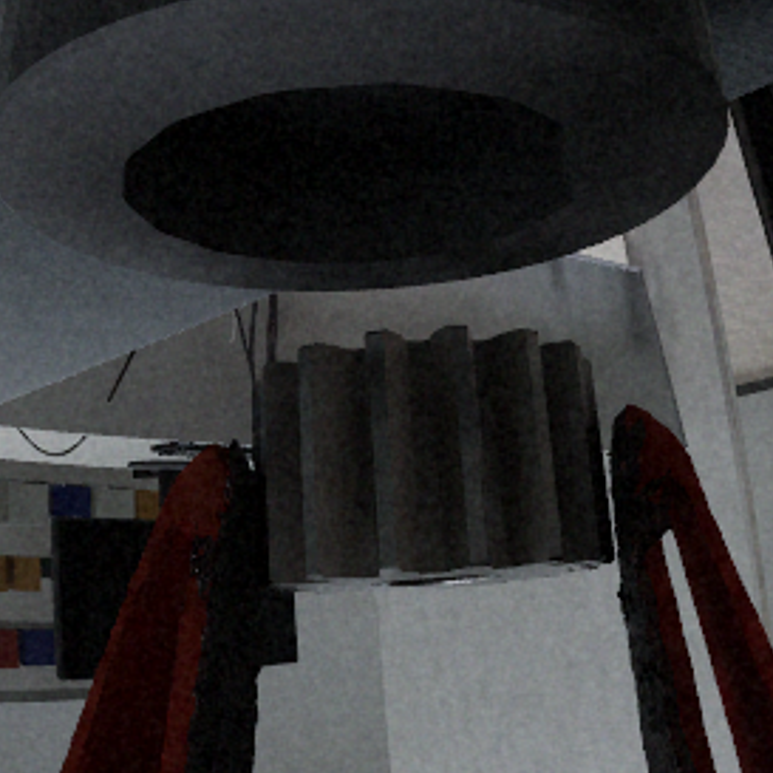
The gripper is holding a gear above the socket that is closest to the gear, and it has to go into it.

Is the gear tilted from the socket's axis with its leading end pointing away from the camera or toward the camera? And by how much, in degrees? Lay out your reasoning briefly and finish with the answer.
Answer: If it were straight, the gear would be seen about 80° from end-on
It's seen about 75° from end-on
Its tail end leans 80 - 75 = 5° toward the camera, so its leading end points away from the camera
=> 5 degrees away
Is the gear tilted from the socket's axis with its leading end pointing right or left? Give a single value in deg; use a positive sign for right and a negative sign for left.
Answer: 0
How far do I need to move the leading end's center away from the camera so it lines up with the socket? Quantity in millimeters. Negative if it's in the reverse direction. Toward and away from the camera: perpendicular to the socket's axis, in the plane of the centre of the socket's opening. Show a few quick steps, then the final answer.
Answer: Leading end at (421, 378), socket at (356, 193)
Gap along the axis ≈ 11.3 mm
Pushed straight in, it lands at (415, 292)
Its miss has a component of 99.5 px away from the camera
Scale that way ≈ 2.74 px/mm
Offset = 99.5 / 2.74 = 36.3 mm
=> -36.3
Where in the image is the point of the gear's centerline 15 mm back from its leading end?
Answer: (430, 495)
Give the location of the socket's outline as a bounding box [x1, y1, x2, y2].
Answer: [122, 83, 592, 262]
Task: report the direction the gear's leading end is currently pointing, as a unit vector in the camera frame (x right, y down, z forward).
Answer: [-0.08, -0.88, 0.47]
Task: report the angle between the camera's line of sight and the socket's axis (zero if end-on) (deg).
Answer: 69
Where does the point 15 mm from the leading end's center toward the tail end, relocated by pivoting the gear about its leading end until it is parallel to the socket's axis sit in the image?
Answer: (430, 496)
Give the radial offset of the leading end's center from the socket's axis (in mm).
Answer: 36.8
